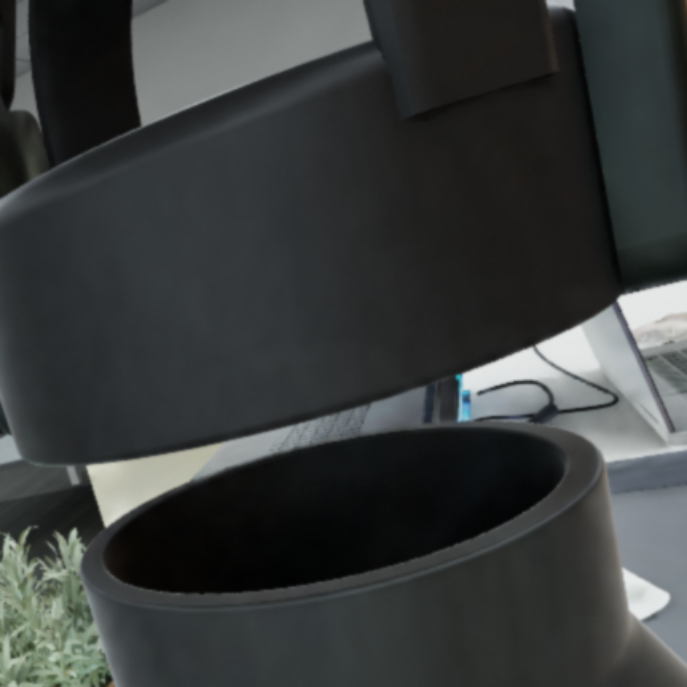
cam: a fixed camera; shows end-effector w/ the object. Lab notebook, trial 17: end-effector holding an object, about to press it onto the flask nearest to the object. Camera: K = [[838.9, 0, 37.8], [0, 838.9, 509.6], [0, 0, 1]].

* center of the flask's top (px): (312, 498)
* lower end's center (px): (287, 371)
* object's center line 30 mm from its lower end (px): (212, 80)
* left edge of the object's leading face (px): (29, 445)
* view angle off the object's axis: 82.1°
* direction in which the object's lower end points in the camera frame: [0.31, 0.93, 0.21]
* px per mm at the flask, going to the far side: 2.7
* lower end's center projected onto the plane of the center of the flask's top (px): (316, 488)
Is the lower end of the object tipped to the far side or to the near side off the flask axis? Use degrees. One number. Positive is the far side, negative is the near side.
-0.4
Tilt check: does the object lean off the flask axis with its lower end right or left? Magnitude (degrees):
right, 0.6°
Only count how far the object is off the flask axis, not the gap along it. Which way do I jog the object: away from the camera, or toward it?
toward
